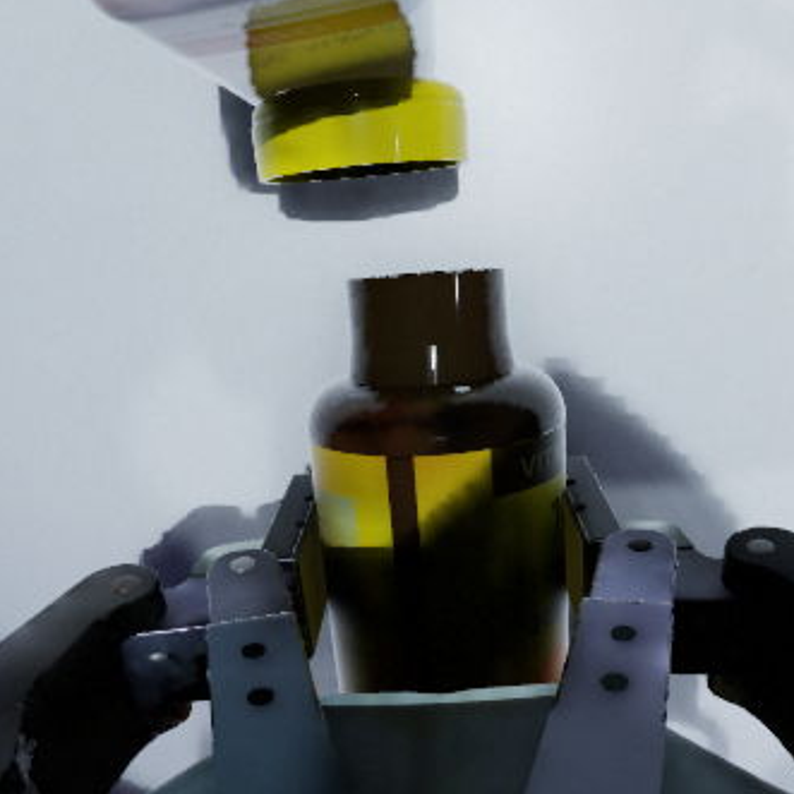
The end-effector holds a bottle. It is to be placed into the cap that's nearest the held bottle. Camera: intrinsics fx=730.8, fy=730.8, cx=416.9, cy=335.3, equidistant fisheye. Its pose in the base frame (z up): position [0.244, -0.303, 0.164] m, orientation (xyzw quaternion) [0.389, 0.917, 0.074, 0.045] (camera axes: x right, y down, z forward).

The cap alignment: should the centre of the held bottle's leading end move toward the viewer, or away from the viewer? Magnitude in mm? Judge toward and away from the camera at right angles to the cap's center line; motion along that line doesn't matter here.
Unclear from this view: somewhere between 19.0 mm toward and 8.0 mm away. I'd look again from closer, or from another side.

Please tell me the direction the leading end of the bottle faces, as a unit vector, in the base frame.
[-0.66, -0.74, -0.07]

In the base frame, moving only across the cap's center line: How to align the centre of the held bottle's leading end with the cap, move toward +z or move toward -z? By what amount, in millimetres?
Can't tell exactly from this view: probably between 10.0 mm -z and 8.0 mm +z. A closer look or another angle would help.

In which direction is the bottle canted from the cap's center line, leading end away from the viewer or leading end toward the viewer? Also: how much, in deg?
4° away

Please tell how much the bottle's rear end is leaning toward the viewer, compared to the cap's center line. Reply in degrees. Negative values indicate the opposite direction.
+4

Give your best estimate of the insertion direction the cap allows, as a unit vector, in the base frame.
[-0.66, -0.75, 0.00]

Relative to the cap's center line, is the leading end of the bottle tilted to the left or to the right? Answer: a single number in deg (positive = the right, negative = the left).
+1

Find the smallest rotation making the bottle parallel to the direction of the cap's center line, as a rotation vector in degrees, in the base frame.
[-3, 3, 1]
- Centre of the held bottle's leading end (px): (425, 273)
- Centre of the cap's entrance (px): (364, 171)
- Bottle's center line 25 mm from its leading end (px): (434, 402)
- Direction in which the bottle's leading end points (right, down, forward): [-0.07, -0.99, -0.10]
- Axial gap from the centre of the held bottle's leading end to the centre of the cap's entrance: 20.2 mm
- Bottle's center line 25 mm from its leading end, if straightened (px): (436, 400)
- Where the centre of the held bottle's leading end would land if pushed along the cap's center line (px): (415, 166)
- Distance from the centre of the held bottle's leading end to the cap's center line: 9.7 mm
